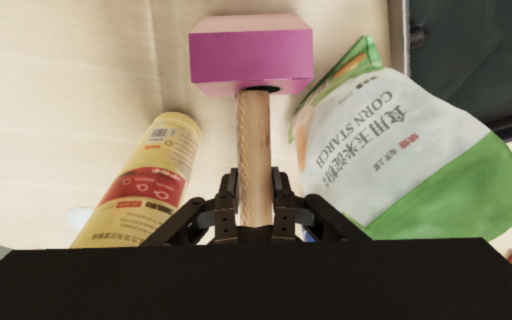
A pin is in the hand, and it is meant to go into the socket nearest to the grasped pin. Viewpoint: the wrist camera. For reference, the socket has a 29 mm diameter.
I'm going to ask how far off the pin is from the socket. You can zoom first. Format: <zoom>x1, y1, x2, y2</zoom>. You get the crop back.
<zoom>170, 60, 330, 220</zoom>
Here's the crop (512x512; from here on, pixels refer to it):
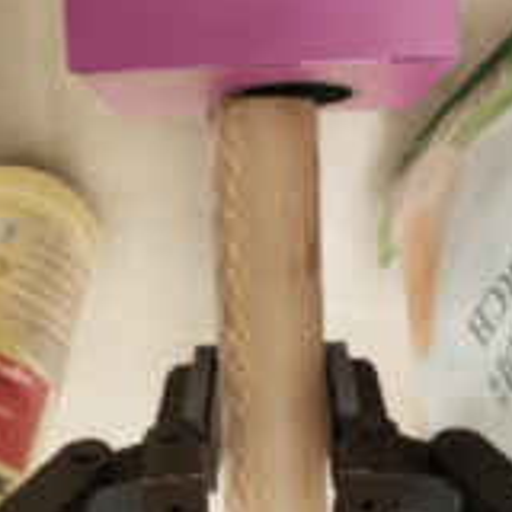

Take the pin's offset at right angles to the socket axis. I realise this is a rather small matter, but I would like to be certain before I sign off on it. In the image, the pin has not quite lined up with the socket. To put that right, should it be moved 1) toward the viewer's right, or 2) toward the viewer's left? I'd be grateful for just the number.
1

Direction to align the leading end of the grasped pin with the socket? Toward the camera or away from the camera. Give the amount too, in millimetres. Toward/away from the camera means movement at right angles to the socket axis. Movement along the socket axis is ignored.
Can't tell exactly from this view: probably between 6.0 mm toward and 10.0 mm away. A closer look or another angle would help.

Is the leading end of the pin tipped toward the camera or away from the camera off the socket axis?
Toward

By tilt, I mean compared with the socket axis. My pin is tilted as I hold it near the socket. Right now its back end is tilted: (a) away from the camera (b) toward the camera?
a

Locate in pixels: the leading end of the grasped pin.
(262, 102)

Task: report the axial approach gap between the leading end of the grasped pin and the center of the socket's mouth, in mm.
1.5 mm

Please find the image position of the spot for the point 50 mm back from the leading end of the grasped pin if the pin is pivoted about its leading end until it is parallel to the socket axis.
(269, 306)

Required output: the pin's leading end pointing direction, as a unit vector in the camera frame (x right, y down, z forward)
[-0.03, -0.99, -0.14]

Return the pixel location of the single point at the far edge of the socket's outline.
(293, 108)

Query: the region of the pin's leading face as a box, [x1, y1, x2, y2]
[206, 94, 318, 110]

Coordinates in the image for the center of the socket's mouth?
(294, 96)

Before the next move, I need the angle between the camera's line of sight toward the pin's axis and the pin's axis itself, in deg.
83 deg

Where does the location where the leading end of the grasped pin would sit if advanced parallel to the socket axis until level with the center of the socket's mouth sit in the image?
(261, 96)
